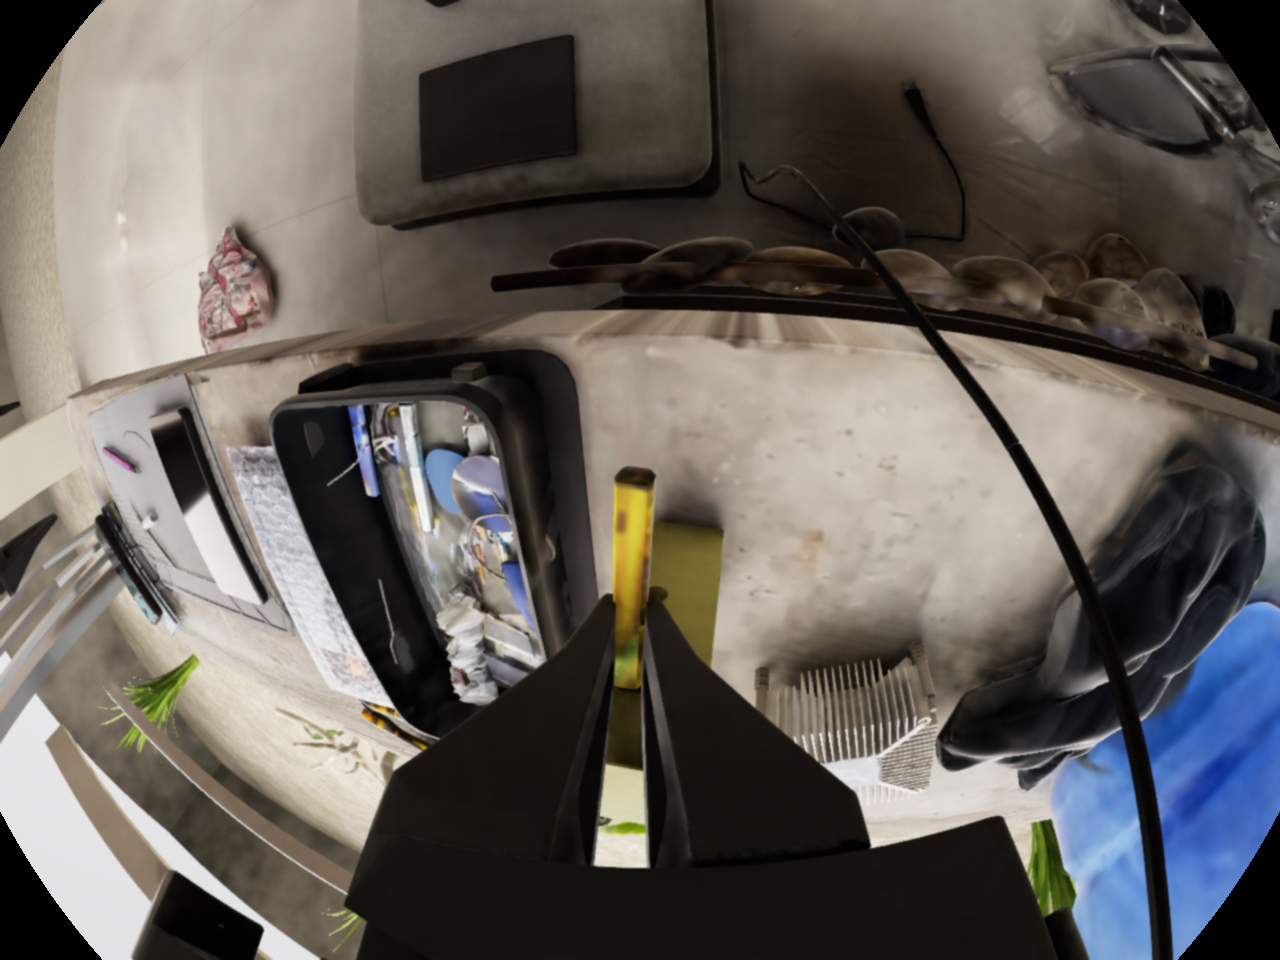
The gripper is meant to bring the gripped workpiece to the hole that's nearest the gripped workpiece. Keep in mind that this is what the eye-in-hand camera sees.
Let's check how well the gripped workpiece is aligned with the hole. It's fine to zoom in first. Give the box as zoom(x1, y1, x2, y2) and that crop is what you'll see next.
zoom(560, 610, 680, 730)
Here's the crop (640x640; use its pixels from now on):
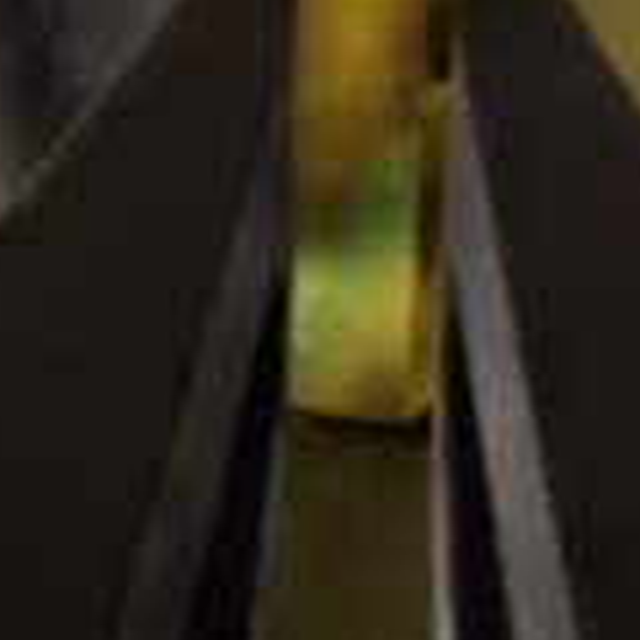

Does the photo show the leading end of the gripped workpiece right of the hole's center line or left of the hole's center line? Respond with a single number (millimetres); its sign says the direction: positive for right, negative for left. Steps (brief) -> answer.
Leading end at (360, 379), hole at (392, 380)
Gap along the axis ≈ 2.0 mm
Pushed straight in, it lands at (359, 403)
Its miss has a component of 31.9 px left
Scale that way ≈ 20.09 px/mm
Offset = 31.9 / 20.09 = 1.6 mm
=> -1.6

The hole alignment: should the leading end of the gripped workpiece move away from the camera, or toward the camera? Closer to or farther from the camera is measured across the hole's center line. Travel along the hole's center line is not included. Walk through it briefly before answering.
Leading end at (360, 379), hole at (392, 380)
Gap along the axis ≈ 2.0 mm
Pushed straight in, it lands at (359, 403)
Its miss has a component of 24.7 px toward the camera
Scale that way ≈ 15.23 px/mm
Offset = 24.7 / 15.23 = 1.6 mm
=> Away

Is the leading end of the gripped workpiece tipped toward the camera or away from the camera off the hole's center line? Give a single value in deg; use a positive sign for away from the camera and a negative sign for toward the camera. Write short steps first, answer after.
If it were straight, the gripped workpiece would be seen about 39° from end-on
It's seen about 38° from end-on
Its tail end leans 39 - 38 = 1° toward the camera, so its leading end points away from the camera
=> 1
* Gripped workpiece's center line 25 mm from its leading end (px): (373, 24)
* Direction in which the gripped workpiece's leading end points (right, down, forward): [-0.04, 0.87, 0.48]
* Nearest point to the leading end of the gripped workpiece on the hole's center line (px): (393, 355)
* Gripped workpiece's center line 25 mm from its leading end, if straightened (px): (368, 16)
